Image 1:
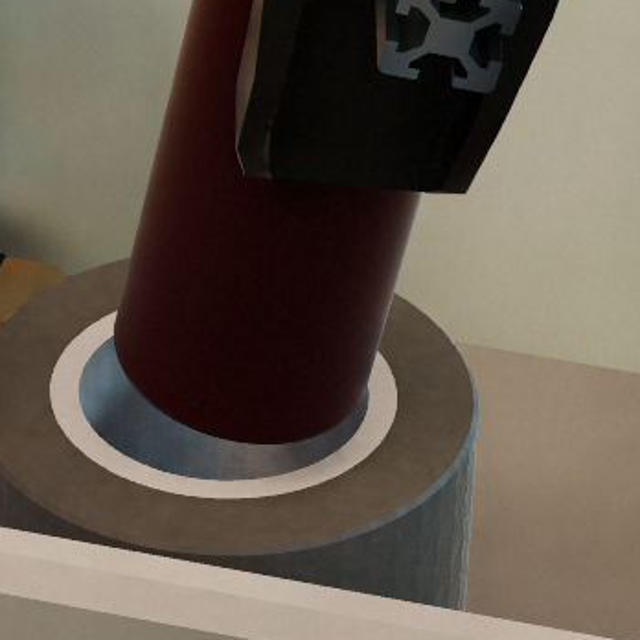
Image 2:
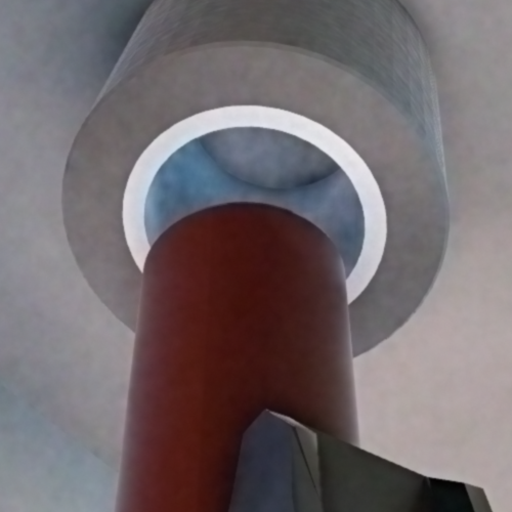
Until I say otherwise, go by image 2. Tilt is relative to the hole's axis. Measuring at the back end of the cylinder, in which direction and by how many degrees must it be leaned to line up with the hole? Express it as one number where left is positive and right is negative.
+7°

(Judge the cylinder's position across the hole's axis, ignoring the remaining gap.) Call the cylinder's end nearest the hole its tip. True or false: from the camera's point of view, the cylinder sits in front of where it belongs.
False

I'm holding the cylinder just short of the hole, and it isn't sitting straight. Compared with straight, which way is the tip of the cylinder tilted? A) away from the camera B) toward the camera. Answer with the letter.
B

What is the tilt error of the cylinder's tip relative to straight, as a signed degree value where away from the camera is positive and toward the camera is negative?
-8°
